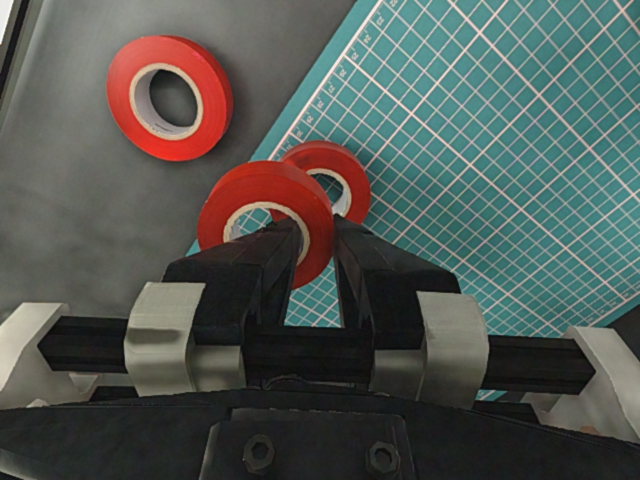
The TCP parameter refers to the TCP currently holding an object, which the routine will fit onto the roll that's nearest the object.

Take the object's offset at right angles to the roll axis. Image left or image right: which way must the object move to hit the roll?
Image right
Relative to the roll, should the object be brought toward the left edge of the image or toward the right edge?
It should be brought toward the right edge.
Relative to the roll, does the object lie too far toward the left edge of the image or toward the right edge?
It lies too far toward the left edge.
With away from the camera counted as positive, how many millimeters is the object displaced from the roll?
-4.1 mm
